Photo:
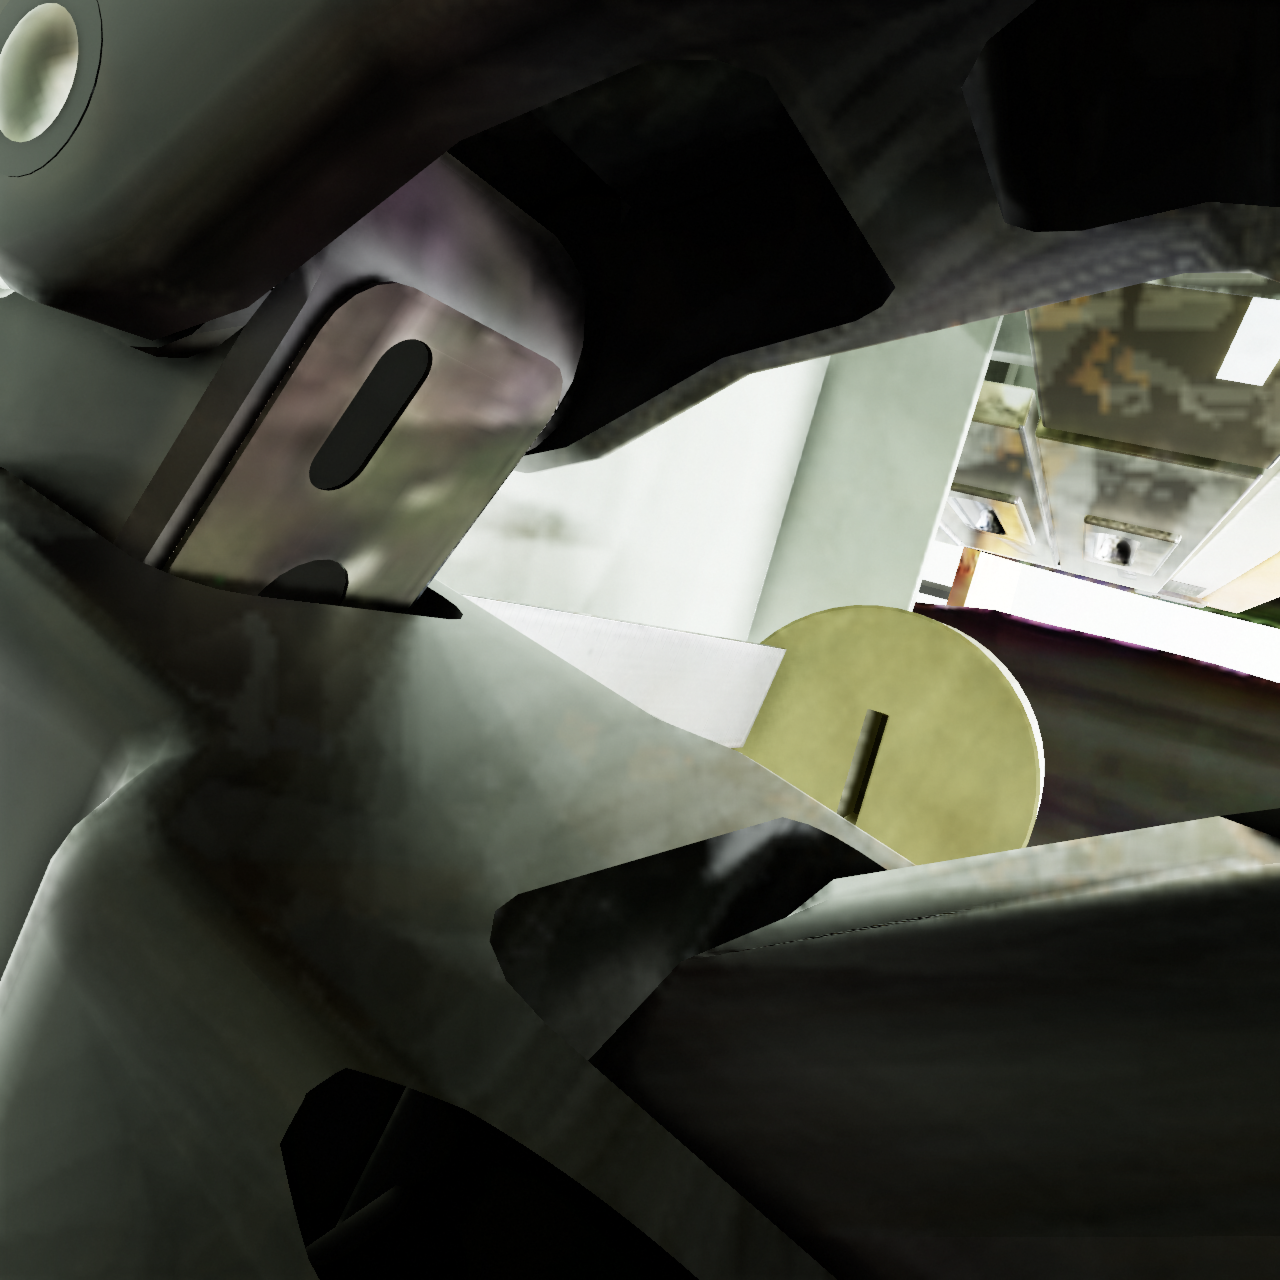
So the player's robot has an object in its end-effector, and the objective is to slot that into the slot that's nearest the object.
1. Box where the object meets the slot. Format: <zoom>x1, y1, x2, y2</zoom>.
<zoom>580, 430, 1000, 850</zoom>
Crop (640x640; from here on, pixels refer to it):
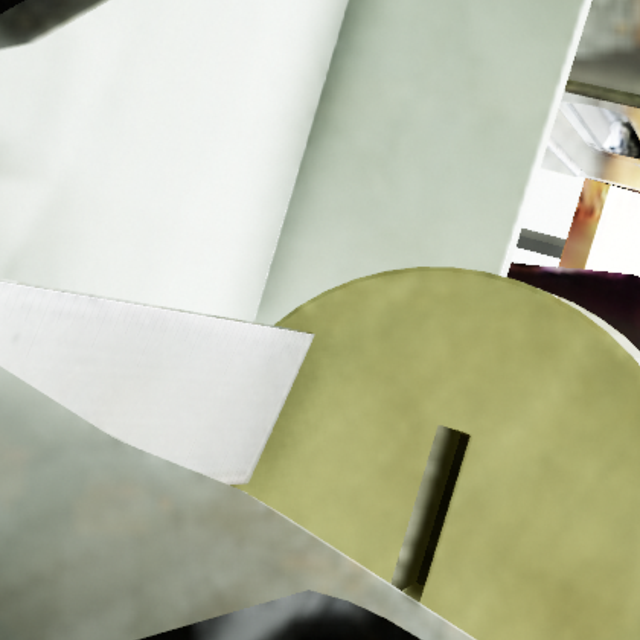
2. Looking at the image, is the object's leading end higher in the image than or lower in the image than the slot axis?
higher
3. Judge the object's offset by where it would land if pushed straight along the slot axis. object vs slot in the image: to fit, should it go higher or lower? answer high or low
low
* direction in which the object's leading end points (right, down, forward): [0.50, 0.07, 0.86]
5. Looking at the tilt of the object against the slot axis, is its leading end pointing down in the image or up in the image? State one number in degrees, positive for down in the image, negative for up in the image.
+2.3
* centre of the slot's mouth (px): (427, 519)
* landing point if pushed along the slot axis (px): (303, 406)
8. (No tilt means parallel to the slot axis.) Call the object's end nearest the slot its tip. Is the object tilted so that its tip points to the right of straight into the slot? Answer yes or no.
yes
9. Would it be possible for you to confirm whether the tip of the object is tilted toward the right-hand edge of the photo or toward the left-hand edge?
It is tilted toward the right-hand edge.
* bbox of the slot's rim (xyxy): [384, 424, 470, 614]
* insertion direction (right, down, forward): [0.41, 0.03, 0.91]
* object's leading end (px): (278, 408)
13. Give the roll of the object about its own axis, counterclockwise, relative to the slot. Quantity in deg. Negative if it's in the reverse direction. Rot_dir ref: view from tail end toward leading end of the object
-8.2
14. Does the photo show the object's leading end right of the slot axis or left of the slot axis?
left
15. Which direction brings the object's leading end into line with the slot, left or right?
right
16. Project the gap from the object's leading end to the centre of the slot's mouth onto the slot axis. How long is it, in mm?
Hard to tell from nearly end-on: probably 6 to 31 mm. A side view would settle it.
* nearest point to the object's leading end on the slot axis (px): (408, 527)
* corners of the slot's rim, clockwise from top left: (438, 424), (470, 434), (416, 614), (384, 602)
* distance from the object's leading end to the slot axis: 26 mm
